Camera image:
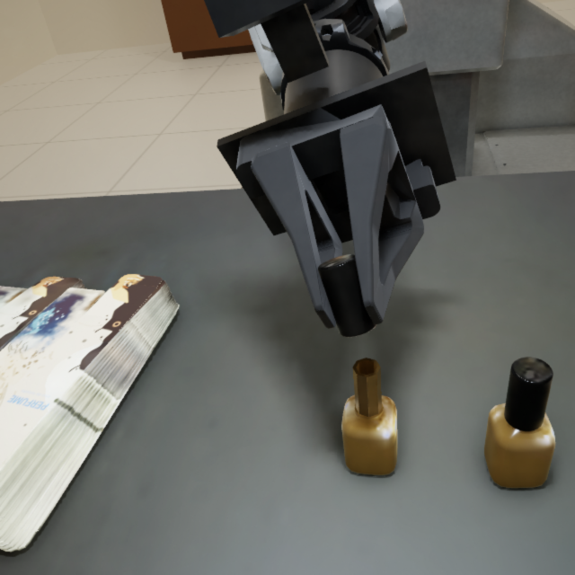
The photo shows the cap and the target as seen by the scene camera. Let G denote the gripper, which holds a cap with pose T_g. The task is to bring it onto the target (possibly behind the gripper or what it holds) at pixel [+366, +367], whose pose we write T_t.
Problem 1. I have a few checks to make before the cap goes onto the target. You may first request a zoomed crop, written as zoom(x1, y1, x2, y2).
zoom(280, 240, 470, 430)
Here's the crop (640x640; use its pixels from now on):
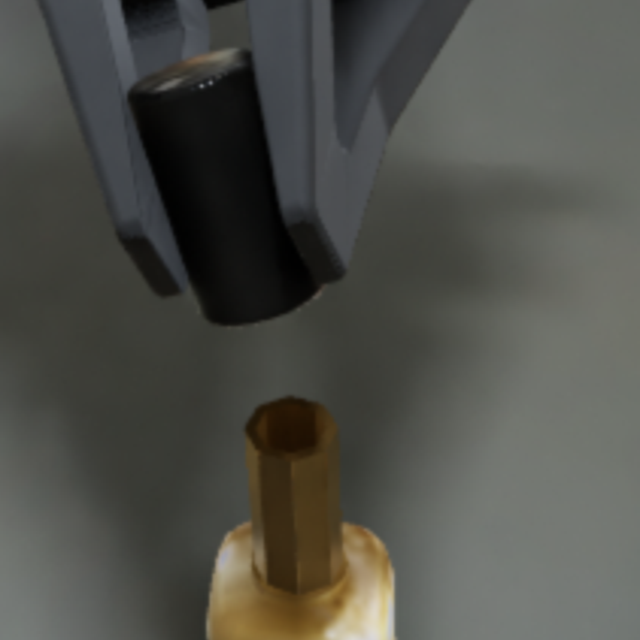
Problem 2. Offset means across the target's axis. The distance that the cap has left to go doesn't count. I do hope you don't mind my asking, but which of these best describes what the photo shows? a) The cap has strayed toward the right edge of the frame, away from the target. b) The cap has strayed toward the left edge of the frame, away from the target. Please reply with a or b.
b
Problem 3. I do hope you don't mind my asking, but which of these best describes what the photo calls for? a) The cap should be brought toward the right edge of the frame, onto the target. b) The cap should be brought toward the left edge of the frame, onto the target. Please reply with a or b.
a
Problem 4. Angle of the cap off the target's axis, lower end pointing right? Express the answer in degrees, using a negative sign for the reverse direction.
+14
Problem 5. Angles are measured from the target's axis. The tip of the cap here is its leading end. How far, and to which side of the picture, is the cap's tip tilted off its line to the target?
14° to the right
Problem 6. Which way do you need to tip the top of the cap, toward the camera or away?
toward
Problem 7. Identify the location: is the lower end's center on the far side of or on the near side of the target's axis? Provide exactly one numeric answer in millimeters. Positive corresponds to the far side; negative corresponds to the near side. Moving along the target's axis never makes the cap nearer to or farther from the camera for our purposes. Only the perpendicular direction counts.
-3.9
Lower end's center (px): (265, 300)
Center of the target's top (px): (291, 428)
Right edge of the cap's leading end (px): (329, 281)
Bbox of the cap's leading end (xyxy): [201, 271, 329, 330]
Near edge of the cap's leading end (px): (260, 325)
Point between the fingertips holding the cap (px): (233, 261)
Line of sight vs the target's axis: 46°
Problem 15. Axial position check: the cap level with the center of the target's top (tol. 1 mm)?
No
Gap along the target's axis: 25.3 mm
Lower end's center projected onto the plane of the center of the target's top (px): (275, 451)
